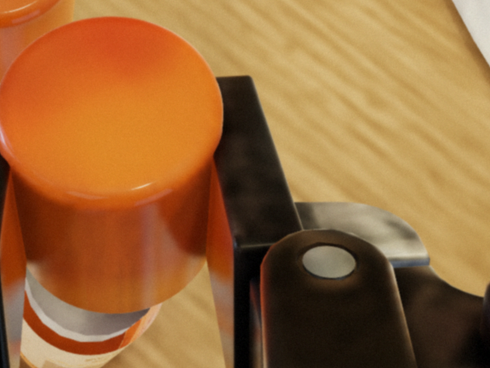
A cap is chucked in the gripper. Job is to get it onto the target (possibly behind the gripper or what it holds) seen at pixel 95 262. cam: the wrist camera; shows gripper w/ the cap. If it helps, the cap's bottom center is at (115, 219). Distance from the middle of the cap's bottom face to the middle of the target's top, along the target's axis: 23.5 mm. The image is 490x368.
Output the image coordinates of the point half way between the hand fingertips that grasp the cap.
(110, 145)
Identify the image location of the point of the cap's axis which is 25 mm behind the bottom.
(110, 114)
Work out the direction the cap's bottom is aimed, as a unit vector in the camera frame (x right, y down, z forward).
[0.01, 0.63, 0.78]
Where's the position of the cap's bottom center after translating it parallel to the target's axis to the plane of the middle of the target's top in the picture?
(102, 248)
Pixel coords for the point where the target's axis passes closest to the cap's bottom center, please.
(108, 235)
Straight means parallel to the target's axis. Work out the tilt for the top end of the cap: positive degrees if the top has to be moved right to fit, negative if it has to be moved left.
+7°
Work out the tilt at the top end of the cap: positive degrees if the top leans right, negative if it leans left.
-7°
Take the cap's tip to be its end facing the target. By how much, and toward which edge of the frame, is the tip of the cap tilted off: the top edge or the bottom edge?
18° toward the bottom edge
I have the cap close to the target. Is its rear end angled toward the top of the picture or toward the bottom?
Top
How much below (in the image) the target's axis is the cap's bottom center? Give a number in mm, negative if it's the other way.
-2
